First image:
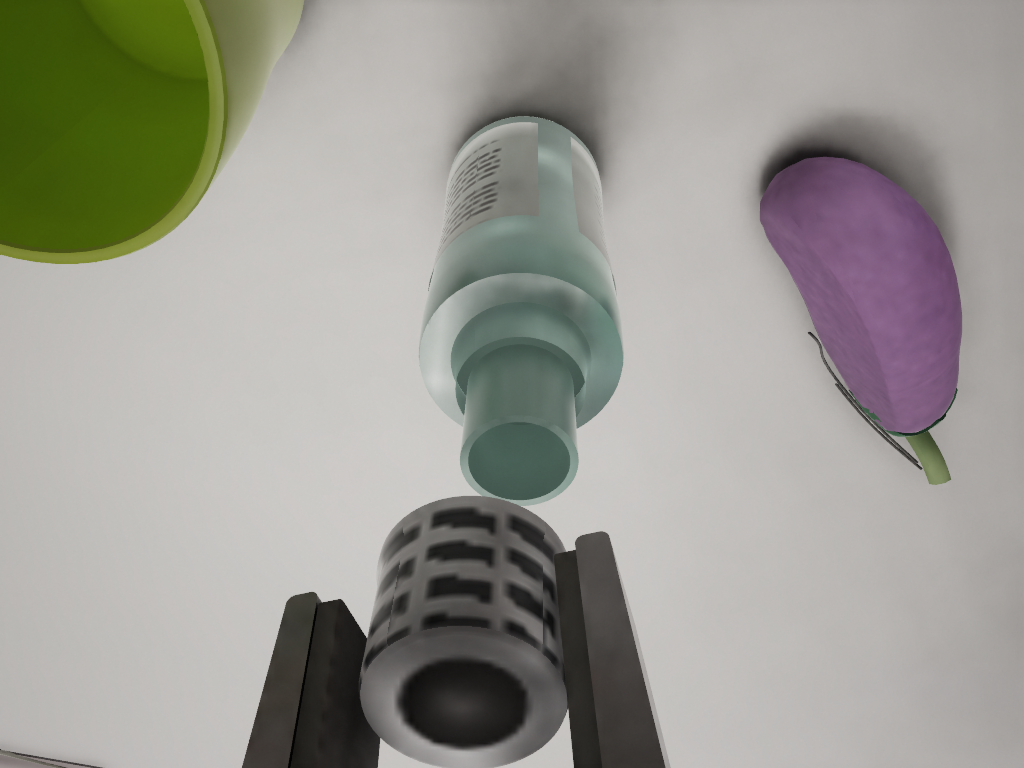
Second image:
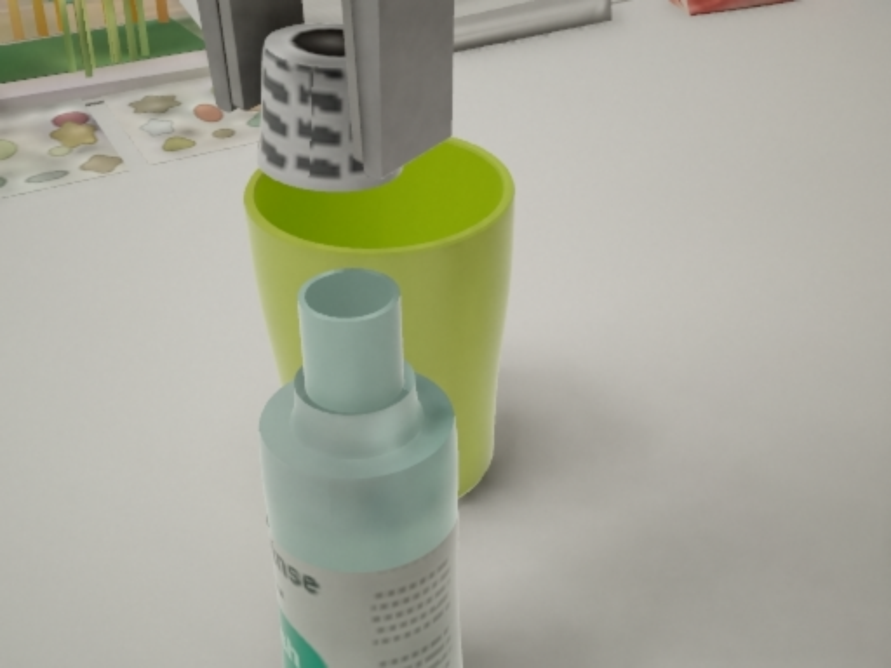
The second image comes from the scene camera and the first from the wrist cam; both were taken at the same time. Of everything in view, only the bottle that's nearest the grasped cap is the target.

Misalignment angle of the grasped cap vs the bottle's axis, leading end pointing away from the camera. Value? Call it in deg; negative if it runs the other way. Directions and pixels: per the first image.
6
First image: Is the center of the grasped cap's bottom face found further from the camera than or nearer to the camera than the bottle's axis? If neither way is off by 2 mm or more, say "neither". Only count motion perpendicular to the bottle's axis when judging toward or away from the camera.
neither
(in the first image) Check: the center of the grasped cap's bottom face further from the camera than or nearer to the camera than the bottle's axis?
nearer
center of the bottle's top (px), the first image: [519, 462]
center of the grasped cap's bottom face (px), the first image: [474, 573]
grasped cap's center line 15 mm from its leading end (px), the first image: [467, 652]
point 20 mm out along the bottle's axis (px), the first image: [517, 550]
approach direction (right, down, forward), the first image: [0.02, -0.58, 0.82]
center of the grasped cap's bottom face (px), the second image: [330, 161]
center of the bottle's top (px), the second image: [348, 294]
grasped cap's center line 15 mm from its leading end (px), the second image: [332, 85]
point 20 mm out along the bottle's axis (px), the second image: [343, 202]
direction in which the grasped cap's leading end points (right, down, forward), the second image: [-0.07, 0.87, 0.50]
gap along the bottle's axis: 25.7 mm
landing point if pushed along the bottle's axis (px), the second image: [337, 279]
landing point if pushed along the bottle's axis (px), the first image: [482, 456]
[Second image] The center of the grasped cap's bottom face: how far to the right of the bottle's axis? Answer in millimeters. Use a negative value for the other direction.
-1.9
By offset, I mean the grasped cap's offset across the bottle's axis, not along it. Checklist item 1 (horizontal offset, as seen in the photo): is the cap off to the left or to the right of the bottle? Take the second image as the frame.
Left
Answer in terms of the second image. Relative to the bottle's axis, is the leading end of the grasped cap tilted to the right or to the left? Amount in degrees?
5° left
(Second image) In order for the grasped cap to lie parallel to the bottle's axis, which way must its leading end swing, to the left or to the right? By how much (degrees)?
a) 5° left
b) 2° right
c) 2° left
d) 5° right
d
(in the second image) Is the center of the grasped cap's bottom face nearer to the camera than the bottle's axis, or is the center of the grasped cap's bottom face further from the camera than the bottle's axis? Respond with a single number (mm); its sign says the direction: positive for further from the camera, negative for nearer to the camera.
6.0
